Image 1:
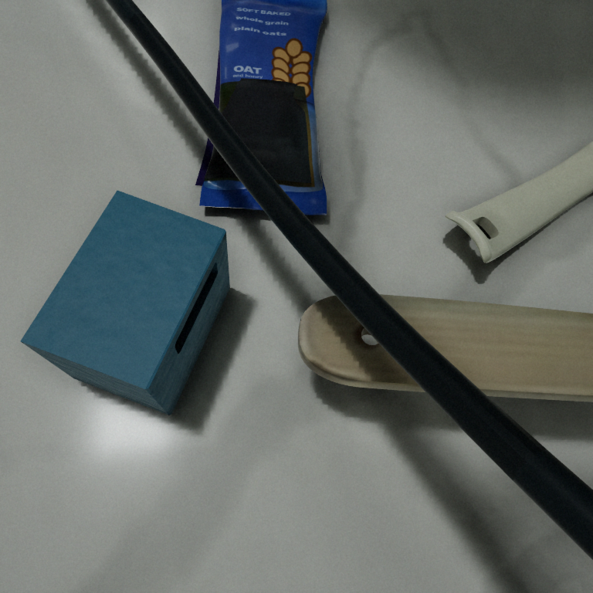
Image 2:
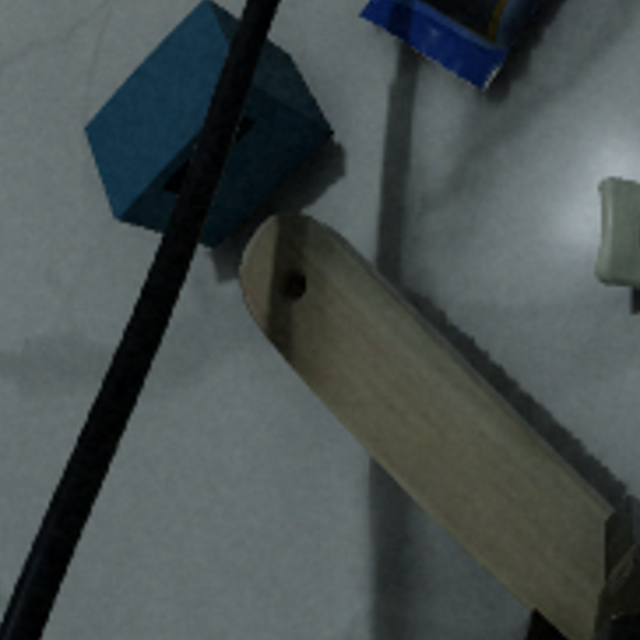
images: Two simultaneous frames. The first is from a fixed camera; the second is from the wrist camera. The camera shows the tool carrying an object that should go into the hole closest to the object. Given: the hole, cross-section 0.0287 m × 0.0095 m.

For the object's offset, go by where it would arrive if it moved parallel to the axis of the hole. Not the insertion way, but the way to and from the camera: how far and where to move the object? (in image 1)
2.0 mm closer to the camera

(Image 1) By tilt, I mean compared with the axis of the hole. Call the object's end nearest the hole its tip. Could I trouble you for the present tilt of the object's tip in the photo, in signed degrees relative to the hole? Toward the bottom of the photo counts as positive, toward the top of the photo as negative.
+15°

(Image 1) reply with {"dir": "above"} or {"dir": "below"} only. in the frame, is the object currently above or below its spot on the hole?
{"dir": "above"}

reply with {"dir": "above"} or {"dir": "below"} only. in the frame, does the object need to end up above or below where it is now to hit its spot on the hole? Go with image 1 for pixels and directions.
{"dir": "below"}

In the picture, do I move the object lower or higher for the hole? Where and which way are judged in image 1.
Move it lower in the picture.
